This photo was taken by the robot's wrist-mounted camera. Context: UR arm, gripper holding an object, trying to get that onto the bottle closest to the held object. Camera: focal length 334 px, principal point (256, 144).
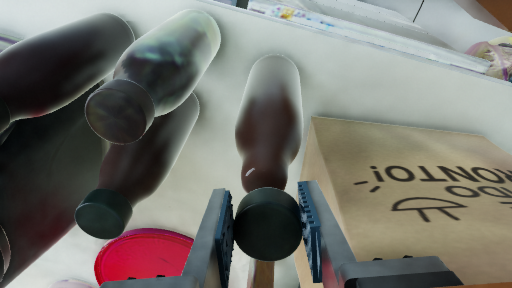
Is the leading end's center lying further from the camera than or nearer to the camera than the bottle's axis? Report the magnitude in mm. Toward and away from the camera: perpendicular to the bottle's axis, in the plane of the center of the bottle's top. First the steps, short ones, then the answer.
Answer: Leading end at (268, 215), bottle at (263, 186)
Gap along the axis ≈ 25.0 mm
Pushed straight on, it lands at (270, 184)
Its miss has a component of 2.9 px nearer to the camera
Scale that way ≈ 1.43 px/mm
Offset = 2.9 / 1.43 = 2.0 mm
Answer: nearer, 2.0 mm

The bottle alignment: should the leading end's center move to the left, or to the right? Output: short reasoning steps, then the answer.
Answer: Leading end at (268, 215), bottle at (263, 186)
Gap along the axis ≈ 25.0 mm
Pushed straight on, it lands at (270, 184)
Its miss has a component of 7.3 px to the right
Scale that way ≈ 1.81 px/mm
Offset = 7.3 / 1.81 = 4.0 mm
Answer: left

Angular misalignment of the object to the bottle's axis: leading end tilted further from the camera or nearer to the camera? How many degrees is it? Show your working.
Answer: If it were straight, the object would be seen about 43° from end-on
It's seen about 32° from end-on
Its rear end leans 43 - 32 = 11° nearer to the camera, so its leading end points further from the camera
Answer: further, 11 deg
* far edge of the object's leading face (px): (266, 242)
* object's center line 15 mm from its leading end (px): (267, 233)
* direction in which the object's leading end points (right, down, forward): [0.09, -0.33, 0.94]
